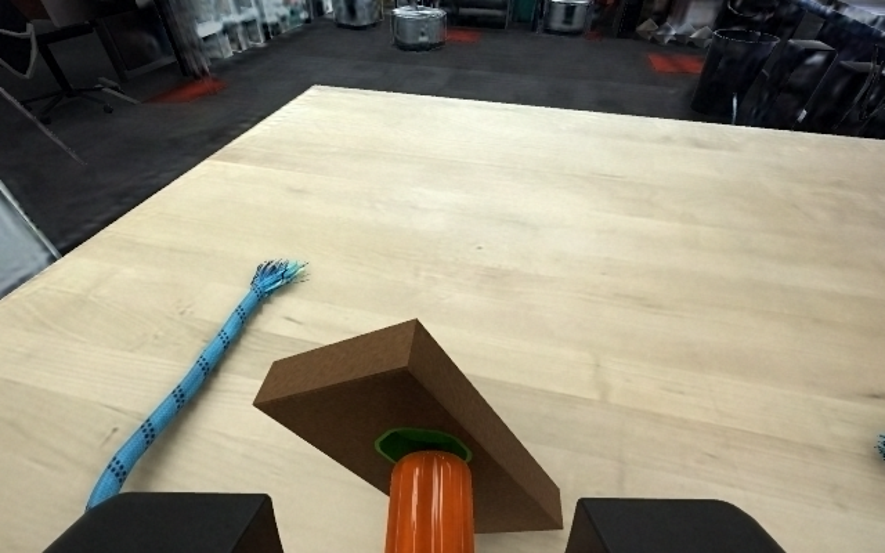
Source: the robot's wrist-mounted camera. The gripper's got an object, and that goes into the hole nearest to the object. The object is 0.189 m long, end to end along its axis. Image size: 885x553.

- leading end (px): (431, 460)
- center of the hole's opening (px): (423, 451)
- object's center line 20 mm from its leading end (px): (430, 520)
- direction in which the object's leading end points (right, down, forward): [0.01, -0.69, 0.72]
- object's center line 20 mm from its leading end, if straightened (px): (424, 519)
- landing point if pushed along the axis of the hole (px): (432, 452)

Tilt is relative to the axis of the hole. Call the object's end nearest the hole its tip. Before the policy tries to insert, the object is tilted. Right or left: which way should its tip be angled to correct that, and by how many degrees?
Right, 5.6 degrees

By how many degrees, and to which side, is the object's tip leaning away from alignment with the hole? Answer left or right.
5.6 degrees, left

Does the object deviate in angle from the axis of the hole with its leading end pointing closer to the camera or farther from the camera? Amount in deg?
closer, 0.9°

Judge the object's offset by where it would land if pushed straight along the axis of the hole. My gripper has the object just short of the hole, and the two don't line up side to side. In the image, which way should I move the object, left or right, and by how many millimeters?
Left, 4 mm

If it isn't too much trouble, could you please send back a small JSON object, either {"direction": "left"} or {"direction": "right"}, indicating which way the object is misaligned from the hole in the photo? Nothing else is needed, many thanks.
{"direction": "right"}
